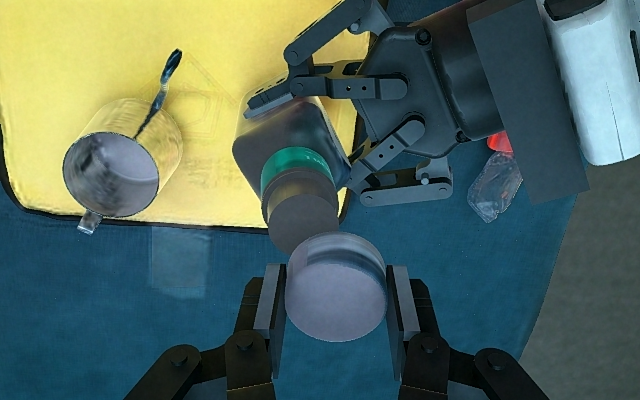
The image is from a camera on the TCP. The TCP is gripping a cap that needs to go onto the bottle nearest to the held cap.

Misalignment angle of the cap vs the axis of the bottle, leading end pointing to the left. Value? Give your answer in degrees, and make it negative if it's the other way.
-8
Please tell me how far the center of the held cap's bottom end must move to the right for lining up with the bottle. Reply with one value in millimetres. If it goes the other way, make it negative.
-10.0
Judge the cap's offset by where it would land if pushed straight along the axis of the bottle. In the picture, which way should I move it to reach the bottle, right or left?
left
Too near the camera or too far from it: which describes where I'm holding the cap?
Too far from it.
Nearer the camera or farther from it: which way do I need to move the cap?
Nearer the camera.
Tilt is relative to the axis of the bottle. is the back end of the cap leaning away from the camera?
yes
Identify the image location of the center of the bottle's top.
(303, 226)
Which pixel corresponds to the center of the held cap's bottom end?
(336, 271)
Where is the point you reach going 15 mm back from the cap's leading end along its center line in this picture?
(336, 296)
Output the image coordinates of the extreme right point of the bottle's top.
(339, 220)
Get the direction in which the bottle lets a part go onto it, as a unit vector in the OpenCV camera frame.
[-0.09, -0.42, 0.90]
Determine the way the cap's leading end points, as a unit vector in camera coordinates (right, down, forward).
[0.03, -0.49, 0.87]
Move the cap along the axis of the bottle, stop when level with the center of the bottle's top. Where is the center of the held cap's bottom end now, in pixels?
(328, 239)
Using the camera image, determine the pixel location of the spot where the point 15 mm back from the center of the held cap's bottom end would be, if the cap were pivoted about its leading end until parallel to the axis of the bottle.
(341, 293)
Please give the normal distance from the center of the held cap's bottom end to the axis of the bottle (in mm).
13.2
